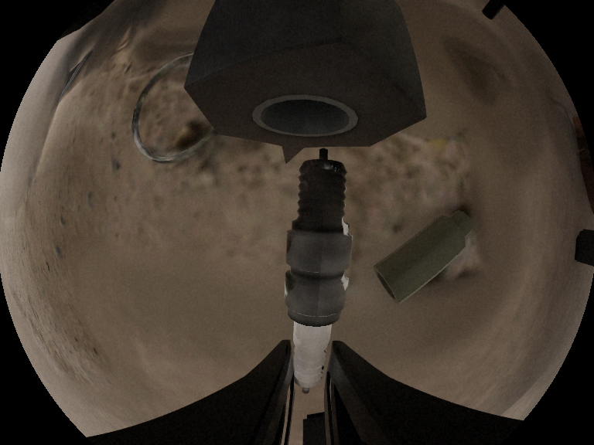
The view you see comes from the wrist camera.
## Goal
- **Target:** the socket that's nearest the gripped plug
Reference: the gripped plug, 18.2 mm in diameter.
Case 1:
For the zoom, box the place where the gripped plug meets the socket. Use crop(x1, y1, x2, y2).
crop(150, 70, 460, 380)
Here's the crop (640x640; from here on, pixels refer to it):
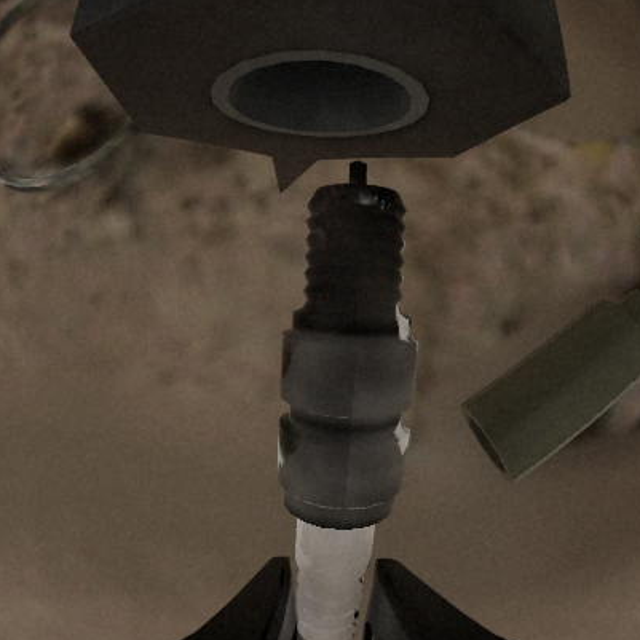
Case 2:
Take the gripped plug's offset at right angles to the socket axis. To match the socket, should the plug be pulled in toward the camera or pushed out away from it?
Pulled in
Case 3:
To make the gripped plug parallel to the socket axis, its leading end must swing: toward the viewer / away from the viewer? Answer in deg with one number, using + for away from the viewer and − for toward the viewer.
0.3
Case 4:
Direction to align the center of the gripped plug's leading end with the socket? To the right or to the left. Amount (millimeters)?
Left, 5.2 mm
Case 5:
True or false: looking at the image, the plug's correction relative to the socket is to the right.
False
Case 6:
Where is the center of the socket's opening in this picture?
x=319, y=102
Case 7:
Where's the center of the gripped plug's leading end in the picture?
x=358, y=160
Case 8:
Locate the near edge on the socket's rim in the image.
x=315, y=59
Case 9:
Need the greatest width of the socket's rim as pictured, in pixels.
184 px
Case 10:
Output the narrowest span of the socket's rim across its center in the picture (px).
72 px
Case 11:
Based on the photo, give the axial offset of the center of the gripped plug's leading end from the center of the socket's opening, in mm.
5.1 mm
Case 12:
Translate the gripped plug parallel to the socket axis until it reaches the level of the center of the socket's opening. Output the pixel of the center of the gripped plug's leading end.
x=359, y=125
